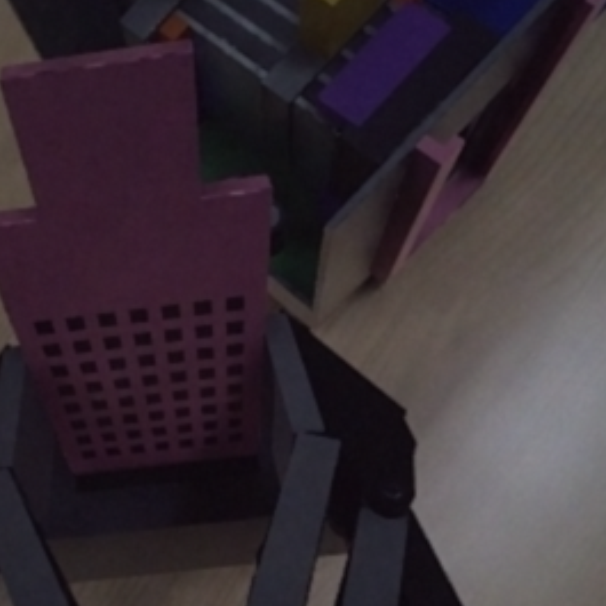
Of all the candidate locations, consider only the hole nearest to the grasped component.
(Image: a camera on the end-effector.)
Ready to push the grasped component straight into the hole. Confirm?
Not yet. Swing the grasped component's rear end 2° nearer to the camera, pivoting on its leading end. Then slide it straight in.
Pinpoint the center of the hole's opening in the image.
(167, 473)
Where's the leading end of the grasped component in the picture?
(165, 460)
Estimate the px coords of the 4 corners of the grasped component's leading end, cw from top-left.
(76, 464), (254, 444), (256, 456), (75, 476)
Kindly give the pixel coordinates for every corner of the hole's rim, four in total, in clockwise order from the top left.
(76, 473), (257, 453), (261, 472), (76, 493)
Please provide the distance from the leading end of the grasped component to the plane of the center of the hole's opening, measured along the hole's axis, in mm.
8.4 mm
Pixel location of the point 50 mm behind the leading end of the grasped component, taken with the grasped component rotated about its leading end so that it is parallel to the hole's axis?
(145, 347)
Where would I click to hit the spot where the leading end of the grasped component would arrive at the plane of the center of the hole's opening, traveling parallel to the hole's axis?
(167, 474)
